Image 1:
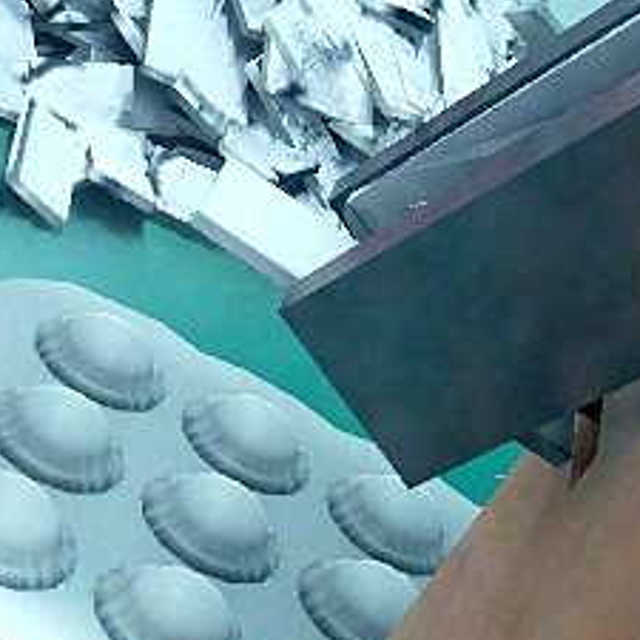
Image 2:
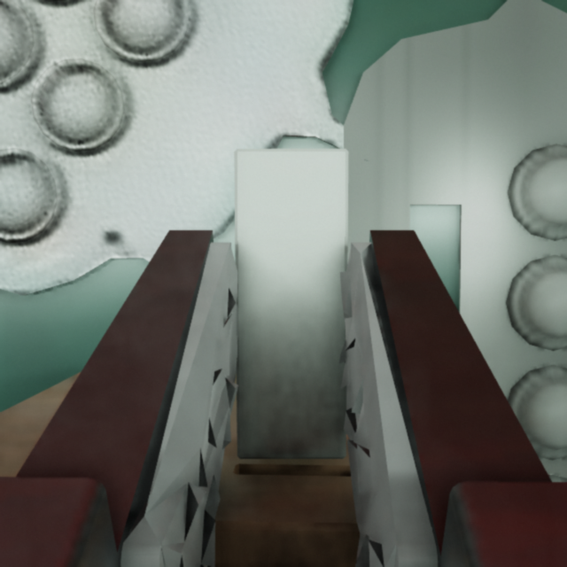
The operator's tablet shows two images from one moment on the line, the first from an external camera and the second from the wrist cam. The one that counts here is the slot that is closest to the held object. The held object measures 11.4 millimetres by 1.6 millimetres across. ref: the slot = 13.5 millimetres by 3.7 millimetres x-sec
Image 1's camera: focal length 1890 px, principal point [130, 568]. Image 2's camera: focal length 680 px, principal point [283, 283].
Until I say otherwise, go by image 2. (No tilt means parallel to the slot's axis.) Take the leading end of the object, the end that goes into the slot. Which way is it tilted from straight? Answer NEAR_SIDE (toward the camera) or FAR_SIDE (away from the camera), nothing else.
FAR_SIDE
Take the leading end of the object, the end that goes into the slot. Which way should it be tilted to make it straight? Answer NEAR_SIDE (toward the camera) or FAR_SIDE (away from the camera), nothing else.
NEAR_SIDE
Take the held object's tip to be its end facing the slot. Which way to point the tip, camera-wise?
Toward the camera.
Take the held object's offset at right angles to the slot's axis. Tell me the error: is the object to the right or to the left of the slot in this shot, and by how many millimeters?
To the left, 1 millimeter
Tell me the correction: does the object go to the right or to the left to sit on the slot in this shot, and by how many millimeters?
To the right, 1 millimeter
